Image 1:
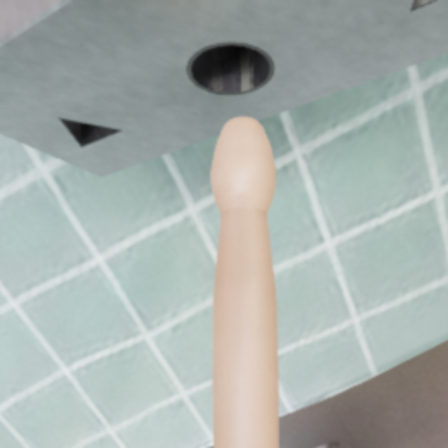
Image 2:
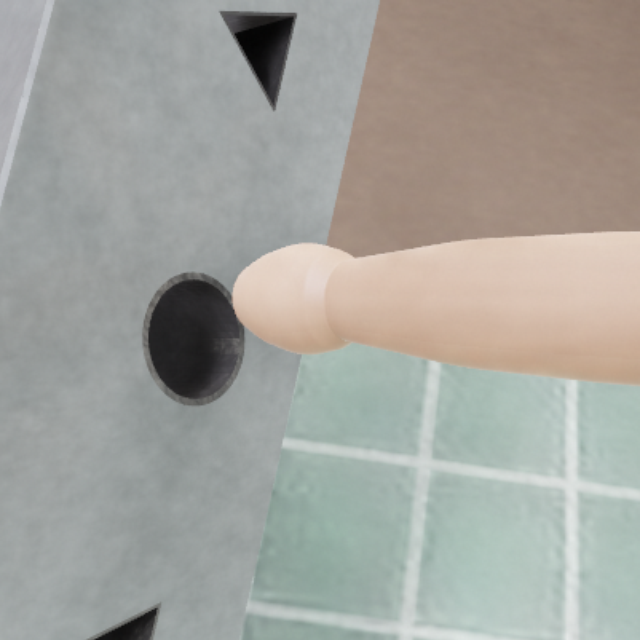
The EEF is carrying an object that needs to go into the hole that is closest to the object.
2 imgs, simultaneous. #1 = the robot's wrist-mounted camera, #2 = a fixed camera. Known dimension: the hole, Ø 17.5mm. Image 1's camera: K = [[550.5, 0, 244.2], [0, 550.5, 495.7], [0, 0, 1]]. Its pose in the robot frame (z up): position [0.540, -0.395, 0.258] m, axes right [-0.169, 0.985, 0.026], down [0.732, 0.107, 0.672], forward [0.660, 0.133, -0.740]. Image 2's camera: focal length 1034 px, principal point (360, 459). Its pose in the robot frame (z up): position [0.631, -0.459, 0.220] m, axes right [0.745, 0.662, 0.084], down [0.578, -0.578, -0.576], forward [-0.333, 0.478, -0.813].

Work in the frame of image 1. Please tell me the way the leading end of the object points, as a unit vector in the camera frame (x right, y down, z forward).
[-0.01, -0.98, -0.21]
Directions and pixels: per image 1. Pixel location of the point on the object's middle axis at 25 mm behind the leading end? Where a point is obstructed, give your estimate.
(244, 245)
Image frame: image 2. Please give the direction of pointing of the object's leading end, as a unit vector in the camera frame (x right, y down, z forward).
[-0.77, -0.12, 0.62]
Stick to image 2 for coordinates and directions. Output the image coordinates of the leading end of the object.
(248, 297)
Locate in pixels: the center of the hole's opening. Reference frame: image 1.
(230, 70)
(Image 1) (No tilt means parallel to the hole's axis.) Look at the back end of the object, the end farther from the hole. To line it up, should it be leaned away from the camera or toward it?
Toward it
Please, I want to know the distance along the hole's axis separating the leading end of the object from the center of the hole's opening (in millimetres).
13
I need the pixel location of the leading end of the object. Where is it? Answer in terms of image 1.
(242, 121)
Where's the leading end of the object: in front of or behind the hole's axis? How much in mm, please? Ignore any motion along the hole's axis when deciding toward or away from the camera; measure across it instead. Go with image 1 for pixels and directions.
5 mm in front
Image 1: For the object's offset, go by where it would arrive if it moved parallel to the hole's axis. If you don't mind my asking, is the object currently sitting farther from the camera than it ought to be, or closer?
closer
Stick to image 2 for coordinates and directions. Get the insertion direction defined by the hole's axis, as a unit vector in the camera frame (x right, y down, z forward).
[-0.76, -0.08, 0.65]
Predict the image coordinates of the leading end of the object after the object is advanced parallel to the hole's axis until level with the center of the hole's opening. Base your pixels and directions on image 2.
(187, 299)
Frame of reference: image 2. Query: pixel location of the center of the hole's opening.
(196, 339)
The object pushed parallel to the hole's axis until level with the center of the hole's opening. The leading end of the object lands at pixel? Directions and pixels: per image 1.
(241, 55)
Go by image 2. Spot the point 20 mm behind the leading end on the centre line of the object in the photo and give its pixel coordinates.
(360, 301)
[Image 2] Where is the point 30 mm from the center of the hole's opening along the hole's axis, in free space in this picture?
(349, 340)
